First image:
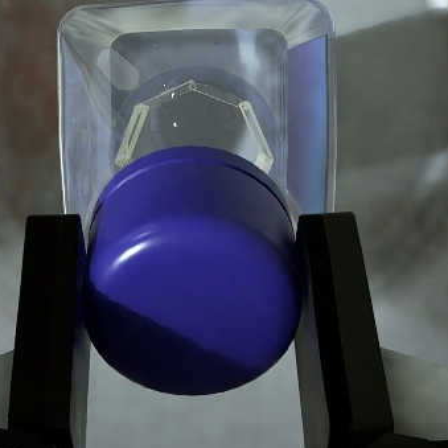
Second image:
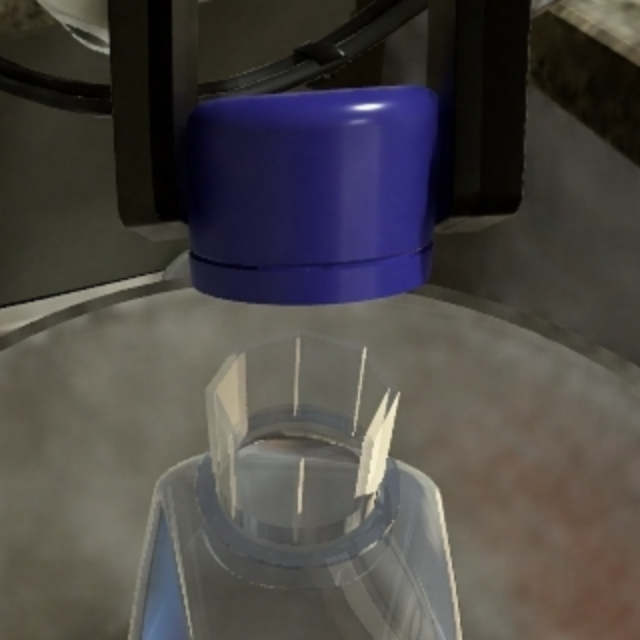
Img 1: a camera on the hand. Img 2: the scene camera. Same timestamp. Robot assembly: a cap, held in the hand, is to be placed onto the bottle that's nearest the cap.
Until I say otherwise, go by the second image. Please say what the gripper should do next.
Tilt the cap's tail end 23 deg closer to the camera, pivoting on its leading end. Shift the cap 10.9 mm closer to the camera. Then slide it straight on.
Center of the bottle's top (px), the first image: [193, 161]
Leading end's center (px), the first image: [190, 237]
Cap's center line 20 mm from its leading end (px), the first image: [191, 312]
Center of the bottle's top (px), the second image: [300, 389]
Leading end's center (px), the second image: [306, 274]
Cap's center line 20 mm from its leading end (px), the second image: [310, 110]
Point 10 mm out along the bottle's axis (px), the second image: [302, 332]
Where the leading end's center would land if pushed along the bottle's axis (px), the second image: [303, 338]
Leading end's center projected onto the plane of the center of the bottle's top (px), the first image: [191, 226]
